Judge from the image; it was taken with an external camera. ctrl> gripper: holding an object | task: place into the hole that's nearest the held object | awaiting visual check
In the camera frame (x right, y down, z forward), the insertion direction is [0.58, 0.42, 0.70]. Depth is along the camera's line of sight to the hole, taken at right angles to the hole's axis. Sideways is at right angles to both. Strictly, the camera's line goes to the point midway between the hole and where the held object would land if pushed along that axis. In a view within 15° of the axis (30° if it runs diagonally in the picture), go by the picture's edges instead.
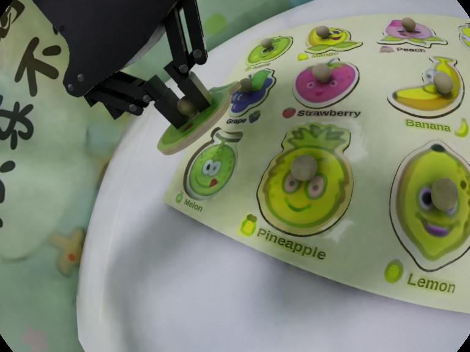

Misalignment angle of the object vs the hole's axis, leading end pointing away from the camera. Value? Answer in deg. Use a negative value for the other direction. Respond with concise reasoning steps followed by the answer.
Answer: Leading end at [199, 115]
10 mm back along its center line: [189, 103]
If it were straight, that would be at [188, 105]
The difference has a component of 1.0 px farther from the camera
At about 0.61 px/mm, that's 1.0 / 0.61 = 1.6 mm
Its tail end leans asin(1.6 / 10) = 9° that way, so its leading end points closer to the camera
Answer: -9

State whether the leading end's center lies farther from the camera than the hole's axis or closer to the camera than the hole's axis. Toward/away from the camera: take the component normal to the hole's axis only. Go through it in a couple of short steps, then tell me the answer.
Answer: Leading end at [199, 115], hole at [210, 159]
Gap along the axis ≈ 35.4 mm
Pushed straight in, it lands at [234, 146]
Its miss has a component of 9.5 px closer to the camera
Scale that way ≈ 0.83 px/mm
Offset = 9.5 / 0.83 = 11.4 mm
Answer: Closer

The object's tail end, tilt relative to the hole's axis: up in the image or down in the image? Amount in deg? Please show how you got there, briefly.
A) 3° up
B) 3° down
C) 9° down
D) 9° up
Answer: Leading end at [199, 115]
10 mm back along its center line: [189, 103]
If it were straight, that would be at [188, 105]
The difference has a component of 2.7 px up in the image
At about 1.73 px/mm, that's 2.7 / 1.73 = 1.6 mm
Its tail end leans asin(1.6 / 10) = 9° that way, so its leading end points down in the image
Answer: D

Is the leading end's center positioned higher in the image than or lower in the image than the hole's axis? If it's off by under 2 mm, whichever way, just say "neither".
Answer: Higher

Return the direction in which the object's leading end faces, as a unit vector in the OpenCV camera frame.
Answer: [0.54, 0.61, 0.58]
